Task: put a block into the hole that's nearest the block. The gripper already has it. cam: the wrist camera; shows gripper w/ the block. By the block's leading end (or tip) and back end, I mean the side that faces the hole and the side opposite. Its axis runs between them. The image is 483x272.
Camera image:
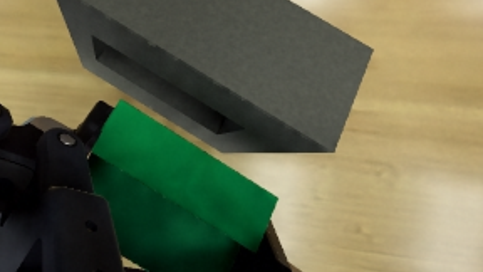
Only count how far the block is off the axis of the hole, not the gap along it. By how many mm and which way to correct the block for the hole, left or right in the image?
21 mm left
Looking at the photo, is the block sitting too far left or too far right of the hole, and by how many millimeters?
Too far right, 21 mm
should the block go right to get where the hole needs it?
no
